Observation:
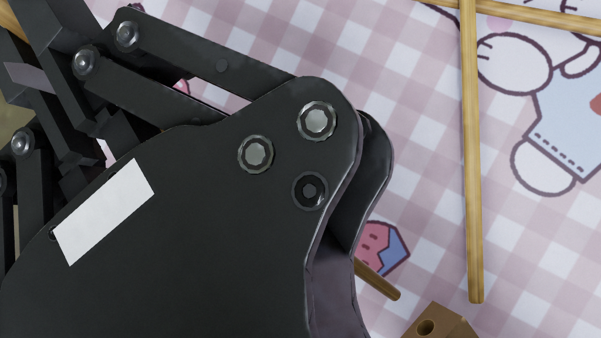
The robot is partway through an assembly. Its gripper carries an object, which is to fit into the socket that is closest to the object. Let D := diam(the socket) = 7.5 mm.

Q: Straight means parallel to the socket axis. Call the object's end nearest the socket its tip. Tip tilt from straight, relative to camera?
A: 16° away from the camera.

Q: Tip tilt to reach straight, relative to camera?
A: 16° toward the camera.

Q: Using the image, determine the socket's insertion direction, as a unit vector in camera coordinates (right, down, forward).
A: [0.57, 0.73, 0.37]

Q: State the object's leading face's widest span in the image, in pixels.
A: 13 px

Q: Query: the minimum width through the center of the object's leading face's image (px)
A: 11 px

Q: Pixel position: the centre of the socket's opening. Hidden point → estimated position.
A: (425, 327)

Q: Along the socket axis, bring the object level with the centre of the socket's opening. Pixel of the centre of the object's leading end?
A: (415, 319)

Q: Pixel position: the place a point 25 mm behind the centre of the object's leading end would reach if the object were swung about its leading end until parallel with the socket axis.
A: (363, 254)

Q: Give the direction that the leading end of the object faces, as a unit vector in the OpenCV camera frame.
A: [0.61, 0.52, 0.60]

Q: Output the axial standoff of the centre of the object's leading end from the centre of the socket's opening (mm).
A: 15 mm

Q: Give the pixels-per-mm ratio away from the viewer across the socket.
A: 1.9

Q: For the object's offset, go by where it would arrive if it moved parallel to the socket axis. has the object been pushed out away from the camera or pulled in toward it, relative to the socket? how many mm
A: pushed out away from the camera, 7 mm

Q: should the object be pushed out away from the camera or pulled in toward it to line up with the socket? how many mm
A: pulled in toward the camera, 7 mm

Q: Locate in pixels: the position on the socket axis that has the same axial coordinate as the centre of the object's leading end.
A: (406, 303)

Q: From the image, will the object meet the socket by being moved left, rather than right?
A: No

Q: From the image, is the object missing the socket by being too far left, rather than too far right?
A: Yes

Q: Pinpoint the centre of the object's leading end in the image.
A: (396, 296)
